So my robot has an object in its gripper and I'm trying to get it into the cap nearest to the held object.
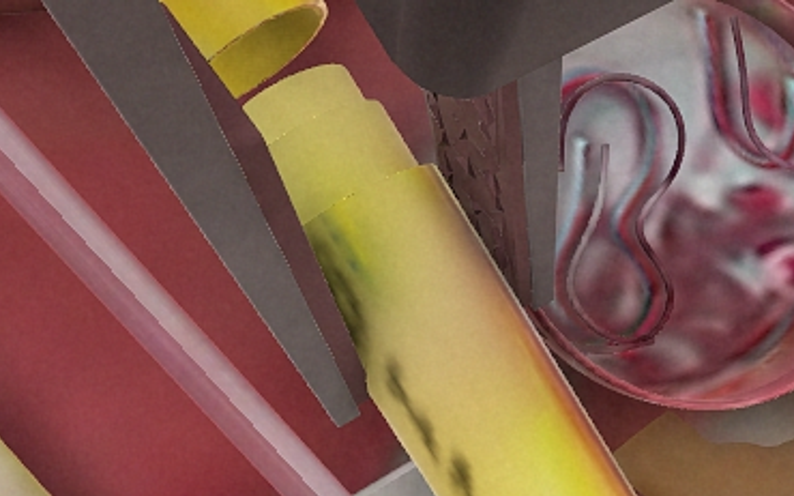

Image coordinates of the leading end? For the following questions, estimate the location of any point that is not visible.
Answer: [289, 99]
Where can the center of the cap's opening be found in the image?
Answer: [251, 60]
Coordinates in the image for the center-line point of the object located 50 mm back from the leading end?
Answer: [491, 420]
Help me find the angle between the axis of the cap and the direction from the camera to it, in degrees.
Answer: 75°
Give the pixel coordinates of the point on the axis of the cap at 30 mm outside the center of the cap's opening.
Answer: [401, 248]
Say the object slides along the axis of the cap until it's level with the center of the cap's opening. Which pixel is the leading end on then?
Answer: [255, 57]
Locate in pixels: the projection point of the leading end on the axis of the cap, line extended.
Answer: [285, 102]
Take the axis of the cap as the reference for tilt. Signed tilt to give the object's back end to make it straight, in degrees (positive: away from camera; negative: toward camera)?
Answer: +3°
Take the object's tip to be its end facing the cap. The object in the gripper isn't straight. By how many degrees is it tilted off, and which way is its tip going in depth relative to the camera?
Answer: 3°, tip away from the camera
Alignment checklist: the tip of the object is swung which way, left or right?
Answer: right
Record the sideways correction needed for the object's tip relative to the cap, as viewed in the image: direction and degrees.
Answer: Left, 7°
